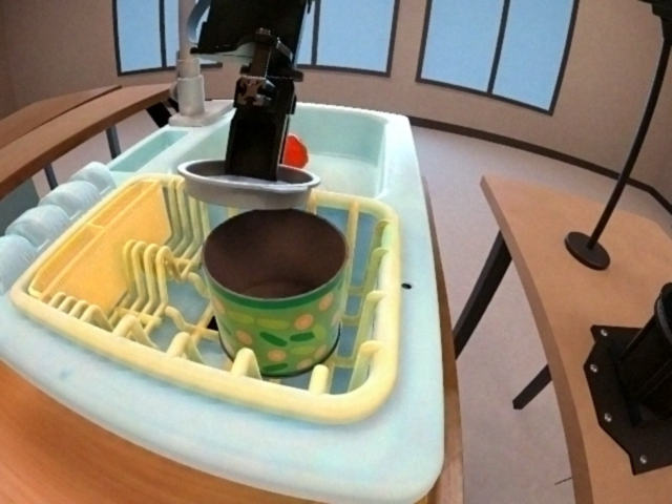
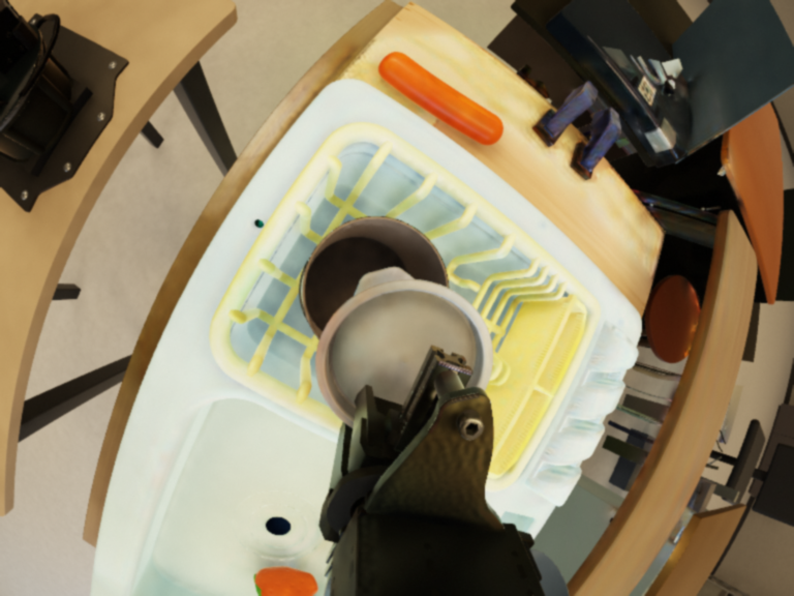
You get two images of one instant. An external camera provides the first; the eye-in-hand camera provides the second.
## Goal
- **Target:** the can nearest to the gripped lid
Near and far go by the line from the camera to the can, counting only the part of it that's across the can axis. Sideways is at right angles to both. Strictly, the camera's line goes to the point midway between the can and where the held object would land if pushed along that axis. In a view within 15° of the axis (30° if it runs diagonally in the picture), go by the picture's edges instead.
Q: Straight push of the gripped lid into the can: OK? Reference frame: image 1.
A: Not yet. Swing the gripped lid's tail end 8.9 degrees to the left and 15.4 degrees toward the viewer, pivoting on its leading end. Shift the gripped lid 10.4 mm to the right and 24.2 mm toward the viewer. Then guide it straight in.
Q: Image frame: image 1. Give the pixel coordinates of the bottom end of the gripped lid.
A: (247, 191)
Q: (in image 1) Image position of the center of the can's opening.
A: (274, 246)
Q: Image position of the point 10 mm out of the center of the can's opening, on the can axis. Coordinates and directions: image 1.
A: (273, 227)
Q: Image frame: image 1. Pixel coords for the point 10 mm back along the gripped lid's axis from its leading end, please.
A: (249, 170)
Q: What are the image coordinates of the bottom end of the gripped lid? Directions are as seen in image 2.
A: (403, 358)
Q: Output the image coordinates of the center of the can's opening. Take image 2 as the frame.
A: (379, 291)
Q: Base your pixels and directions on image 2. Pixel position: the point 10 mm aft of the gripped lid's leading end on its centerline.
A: (406, 369)
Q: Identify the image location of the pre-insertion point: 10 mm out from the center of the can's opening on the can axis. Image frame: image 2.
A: (384, 291)
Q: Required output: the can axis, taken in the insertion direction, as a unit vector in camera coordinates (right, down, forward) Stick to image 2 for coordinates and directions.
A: [-0.28, -0.02, 0.96]
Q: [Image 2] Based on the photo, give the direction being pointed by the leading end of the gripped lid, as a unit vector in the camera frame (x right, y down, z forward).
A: [-0.07, -0.26, 0.96]
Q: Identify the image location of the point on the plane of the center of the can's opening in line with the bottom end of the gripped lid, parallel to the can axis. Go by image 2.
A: (393, 351)
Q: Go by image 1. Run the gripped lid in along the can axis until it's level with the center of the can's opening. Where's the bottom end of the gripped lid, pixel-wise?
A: (249, 217)
